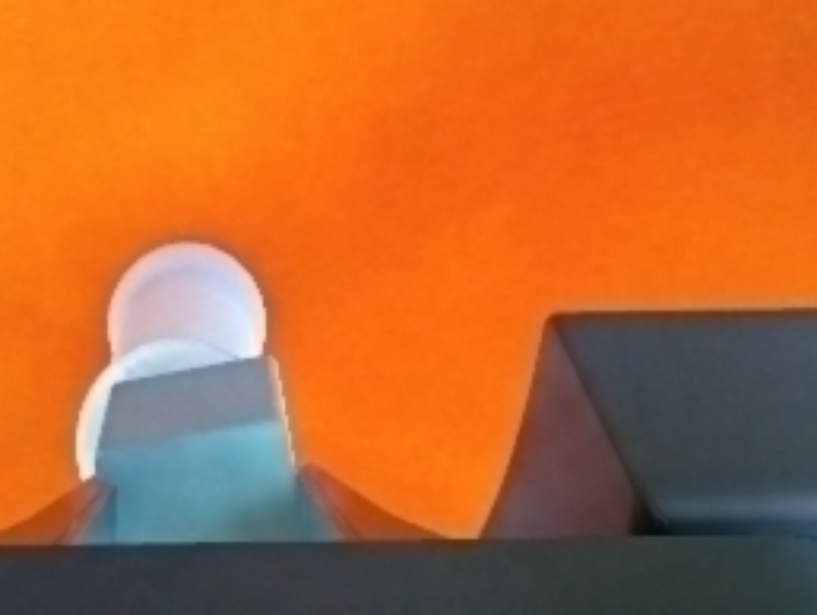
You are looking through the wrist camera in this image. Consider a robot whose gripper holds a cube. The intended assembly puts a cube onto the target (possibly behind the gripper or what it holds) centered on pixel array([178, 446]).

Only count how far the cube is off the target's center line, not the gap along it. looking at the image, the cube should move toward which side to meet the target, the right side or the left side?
the left side

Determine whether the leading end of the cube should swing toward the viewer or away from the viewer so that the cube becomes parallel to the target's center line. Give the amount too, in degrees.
Toward, 1°

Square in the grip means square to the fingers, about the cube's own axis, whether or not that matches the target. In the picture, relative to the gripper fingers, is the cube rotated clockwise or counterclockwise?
It's rotated counterclockwise.

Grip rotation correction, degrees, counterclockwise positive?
-9°

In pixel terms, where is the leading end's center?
(205, 449)

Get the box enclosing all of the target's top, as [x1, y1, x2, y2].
[76, 341, 280, 553]

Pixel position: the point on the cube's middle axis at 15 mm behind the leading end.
(205, 503)

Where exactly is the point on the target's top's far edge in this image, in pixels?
(174, 554)

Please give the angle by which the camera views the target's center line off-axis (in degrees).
25°

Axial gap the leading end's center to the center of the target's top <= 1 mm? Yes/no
Yes

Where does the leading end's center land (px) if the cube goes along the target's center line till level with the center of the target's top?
(205, 447)

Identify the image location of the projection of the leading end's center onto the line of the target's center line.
(178, 448)

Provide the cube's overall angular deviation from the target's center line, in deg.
1°
